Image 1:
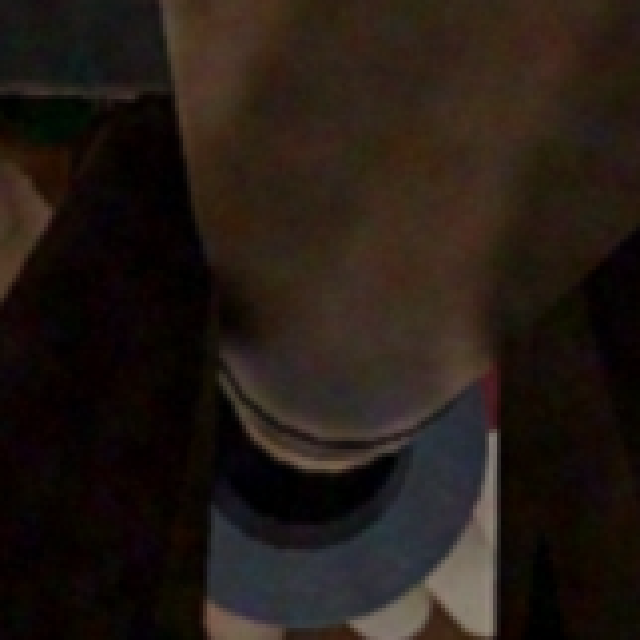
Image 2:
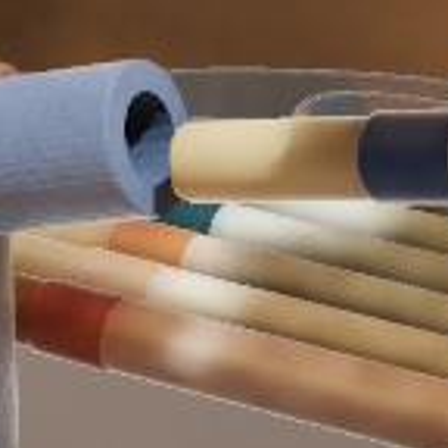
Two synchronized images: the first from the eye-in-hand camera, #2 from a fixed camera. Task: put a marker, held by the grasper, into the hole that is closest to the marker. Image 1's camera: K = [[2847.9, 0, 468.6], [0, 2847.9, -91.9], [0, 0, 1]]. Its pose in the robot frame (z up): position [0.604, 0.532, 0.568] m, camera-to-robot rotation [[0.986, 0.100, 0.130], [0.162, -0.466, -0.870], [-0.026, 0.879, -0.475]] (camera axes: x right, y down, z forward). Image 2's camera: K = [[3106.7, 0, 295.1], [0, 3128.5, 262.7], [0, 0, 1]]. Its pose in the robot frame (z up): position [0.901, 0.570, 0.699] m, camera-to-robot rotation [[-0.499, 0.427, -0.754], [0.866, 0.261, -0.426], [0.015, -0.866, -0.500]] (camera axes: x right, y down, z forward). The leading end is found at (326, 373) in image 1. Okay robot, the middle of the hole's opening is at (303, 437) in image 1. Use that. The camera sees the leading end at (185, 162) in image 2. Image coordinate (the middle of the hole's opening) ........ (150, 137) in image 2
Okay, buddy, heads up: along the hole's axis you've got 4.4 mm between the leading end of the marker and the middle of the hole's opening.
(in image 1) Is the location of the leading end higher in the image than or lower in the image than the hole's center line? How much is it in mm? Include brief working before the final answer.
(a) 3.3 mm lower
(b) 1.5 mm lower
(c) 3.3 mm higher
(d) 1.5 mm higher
Leading end at (326, 373), hole at (303, 437)
Gap along the axis ≈ 4.4 mm
Pushed straight in, it lands at (326, 372)
Its miss has a component of 64.4 px toward the top of the picture
Scale that way ≈ 19.54 px/mm
Offset = 64.4 / 19.54 = 3.3 mm
So: c
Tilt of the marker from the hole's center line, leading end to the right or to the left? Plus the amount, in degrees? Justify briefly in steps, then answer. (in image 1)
Leading end at (326, 373)
50 mm back along its center line: (363, 265)
If it were straight, that would be at (324, 385)
The difference has a component of 37.7 px to the right
At about 30.03 px/mm, that's 37.7 / 30.03 = 1.3 mm
Its rear end leans asin(1.3 / 50) = 1° that way, so its leading end points to the left
So: left, 1°
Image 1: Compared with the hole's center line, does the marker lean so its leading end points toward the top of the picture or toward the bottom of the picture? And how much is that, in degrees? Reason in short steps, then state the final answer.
Leading end at (326, 373)
50 mm back along its center line: (363, 265)
If it were straight, that would be at (324, 385)
The difference has a component of 120.6 px toward the top of the picture
At about 30.32 px/mm, that's 120.6 / 30.32 = 4.0 mm
Its rear end leans asin(4.0 / 50) = 5° that way, so its leading end points toward the bottom of the picture
So: down, 5°
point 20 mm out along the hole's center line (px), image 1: (299, 450)
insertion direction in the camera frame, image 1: [-0.05, 0.15, 0.99]
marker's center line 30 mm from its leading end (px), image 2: (406, 157)
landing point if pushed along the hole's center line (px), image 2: (155, 166)
